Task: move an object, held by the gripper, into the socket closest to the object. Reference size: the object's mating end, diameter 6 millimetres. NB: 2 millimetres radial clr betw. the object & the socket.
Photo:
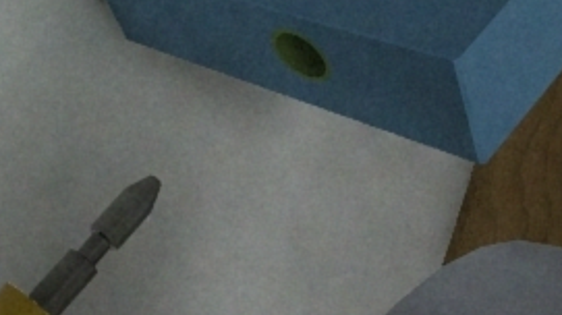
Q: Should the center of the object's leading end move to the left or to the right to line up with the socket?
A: right

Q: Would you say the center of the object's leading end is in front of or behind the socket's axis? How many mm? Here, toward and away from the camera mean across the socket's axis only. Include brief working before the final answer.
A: Leading end at (156, 179), socket at (300, 55)
Gap along the axis ≈ 31.5 mm
Pushed straight in, it lands at (273, 53)
Its miss has a component of 16.3 px away from the viewer
Scale that way ≈ 2.82 px/mm
Offset = 16.3 / 2.82 = 5.8 mm
Answer: behind, 5.8 mm

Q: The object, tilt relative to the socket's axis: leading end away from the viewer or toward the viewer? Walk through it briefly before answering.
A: If it were straight, the object would be seen about 71° from end-on
It's seen about 75° from end-on
Its rear end leans 75 - 71 = 4° away from the viewer, so its leading end points toward the viewer
Answer: toward

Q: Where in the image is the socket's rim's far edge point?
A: (290, 65)

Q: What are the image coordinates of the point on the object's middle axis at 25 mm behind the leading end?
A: (56, 290)

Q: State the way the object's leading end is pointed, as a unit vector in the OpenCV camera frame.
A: [0.67, -0.71, 0.21]

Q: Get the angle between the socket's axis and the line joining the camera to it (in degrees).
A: 61°

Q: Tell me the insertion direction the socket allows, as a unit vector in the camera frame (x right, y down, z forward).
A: [0.69, -0.68, 0.26]

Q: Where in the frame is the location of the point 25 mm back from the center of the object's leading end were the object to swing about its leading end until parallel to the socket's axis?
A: (55, 287)

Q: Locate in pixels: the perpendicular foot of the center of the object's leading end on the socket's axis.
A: (180, 185)

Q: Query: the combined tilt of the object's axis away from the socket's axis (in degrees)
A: 4°
